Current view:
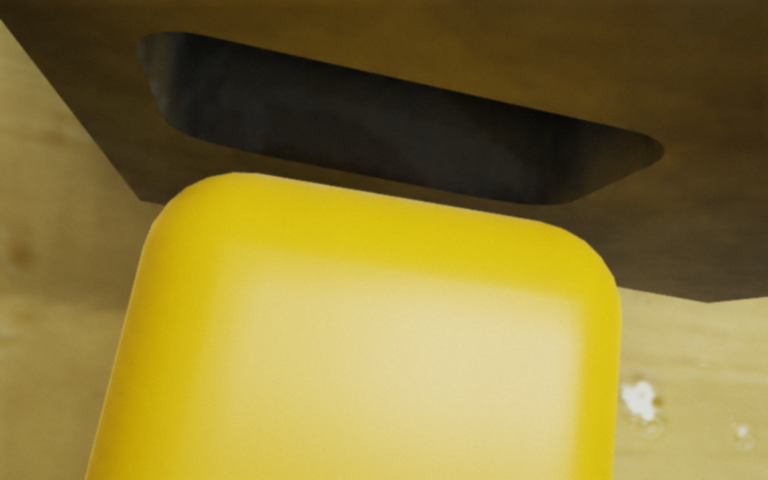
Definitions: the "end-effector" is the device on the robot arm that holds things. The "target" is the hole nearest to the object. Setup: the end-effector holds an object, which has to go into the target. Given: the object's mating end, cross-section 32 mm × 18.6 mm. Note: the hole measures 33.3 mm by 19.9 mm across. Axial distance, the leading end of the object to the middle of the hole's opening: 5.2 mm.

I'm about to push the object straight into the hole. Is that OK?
No. Tilt the object's rear end 3 deg away from the viewer, pivoting on its leading end. Twist it 7 deg clockwise, as seen from its rear end. Shift the object 0.8 mm to the left. Then push it straight in.

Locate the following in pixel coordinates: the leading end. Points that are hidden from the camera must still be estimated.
(393, 214)

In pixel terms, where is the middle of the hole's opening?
(393, 140)

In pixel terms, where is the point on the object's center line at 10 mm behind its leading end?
(371, 357)

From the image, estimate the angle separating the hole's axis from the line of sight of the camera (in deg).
70

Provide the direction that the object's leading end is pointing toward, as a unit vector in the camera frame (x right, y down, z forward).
[0.15, -0.96, 0.25]

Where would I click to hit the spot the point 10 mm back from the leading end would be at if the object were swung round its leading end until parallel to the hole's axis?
(371, 357)

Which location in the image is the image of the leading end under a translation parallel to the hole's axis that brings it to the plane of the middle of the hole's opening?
(403, 143)

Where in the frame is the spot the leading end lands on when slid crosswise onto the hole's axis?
(382, 211)
